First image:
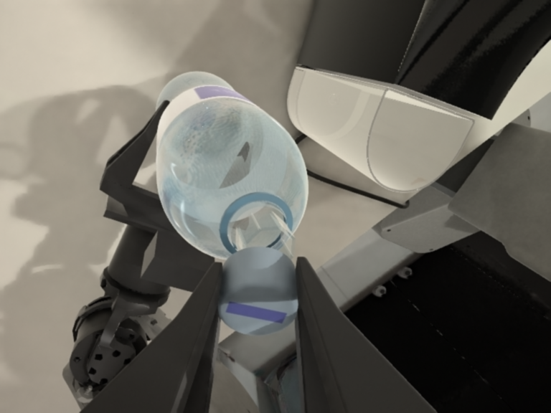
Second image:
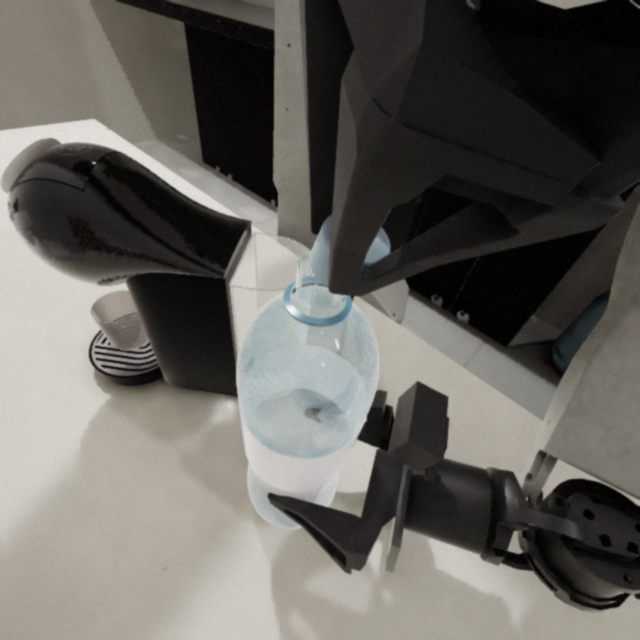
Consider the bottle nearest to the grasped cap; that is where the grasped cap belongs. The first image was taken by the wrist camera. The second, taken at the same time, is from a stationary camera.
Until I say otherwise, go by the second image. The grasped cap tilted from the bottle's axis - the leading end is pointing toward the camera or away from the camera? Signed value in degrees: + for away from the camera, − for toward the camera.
+12

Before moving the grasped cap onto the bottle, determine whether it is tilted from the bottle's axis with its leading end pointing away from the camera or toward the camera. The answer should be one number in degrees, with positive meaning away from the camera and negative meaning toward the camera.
+12

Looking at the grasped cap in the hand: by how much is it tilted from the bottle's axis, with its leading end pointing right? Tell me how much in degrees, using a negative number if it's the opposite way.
-11

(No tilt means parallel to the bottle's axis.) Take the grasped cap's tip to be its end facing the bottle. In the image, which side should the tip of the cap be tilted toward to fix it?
Right

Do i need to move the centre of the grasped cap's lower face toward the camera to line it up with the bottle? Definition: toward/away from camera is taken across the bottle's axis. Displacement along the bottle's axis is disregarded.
no

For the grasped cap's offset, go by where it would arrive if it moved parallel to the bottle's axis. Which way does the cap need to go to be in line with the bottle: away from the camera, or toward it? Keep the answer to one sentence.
It needs to go away from the camera.
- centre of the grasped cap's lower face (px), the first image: (258, 275)
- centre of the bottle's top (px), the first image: (269, 250)
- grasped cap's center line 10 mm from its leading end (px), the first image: (258, 295)
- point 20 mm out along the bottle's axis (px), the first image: (285, 282)
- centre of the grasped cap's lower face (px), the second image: (342, 264)
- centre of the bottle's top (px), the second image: (322, 267)
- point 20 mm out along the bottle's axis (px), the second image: (328, 226)
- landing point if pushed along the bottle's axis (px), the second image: (340, 274)
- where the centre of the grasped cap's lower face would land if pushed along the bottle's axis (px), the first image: (255, 267)

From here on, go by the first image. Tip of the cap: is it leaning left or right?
Right.
